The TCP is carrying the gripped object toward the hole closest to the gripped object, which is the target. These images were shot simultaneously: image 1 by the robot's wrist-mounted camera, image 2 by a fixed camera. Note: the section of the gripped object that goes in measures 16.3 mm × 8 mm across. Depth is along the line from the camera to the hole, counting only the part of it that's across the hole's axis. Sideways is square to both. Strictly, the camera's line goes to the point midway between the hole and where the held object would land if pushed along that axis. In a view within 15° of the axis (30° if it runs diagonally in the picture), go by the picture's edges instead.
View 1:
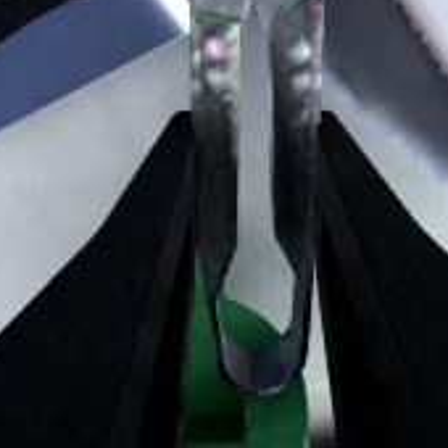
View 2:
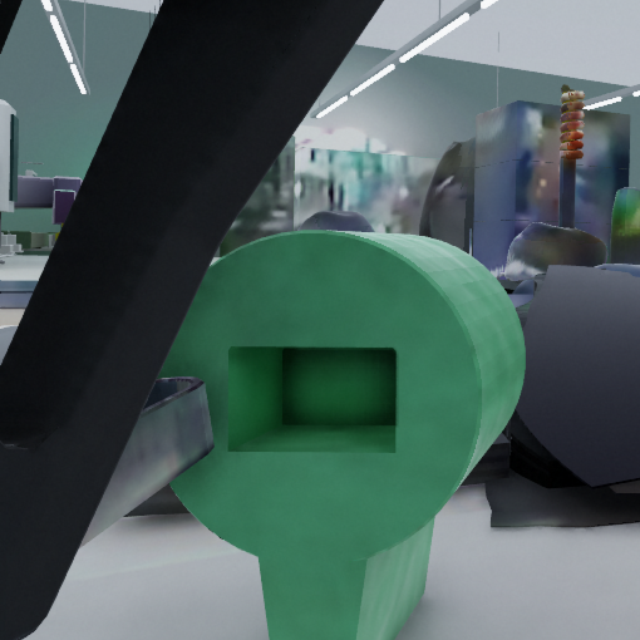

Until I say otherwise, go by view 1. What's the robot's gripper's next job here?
Swing the gripped object's rear end 4° to the near side, pivoting on its leading end. Turn it 6° clockwise, as seen from its rear end. Move the gripped object 13.7 mm left. Then slide it straight in.
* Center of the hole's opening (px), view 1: [183, 401]
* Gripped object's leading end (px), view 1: [260, 374]
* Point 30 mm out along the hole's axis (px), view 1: [176, 281]
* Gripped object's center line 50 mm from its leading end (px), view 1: [258, 130]
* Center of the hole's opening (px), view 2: [312, 399]
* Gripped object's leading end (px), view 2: [173, 409]
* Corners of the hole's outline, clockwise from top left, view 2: [228, 346], [396, 347], [395, 452], [227, 451]
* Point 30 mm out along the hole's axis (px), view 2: [174, 462]
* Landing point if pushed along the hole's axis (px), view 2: [208, 397]
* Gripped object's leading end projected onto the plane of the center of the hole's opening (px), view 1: [259, 402]
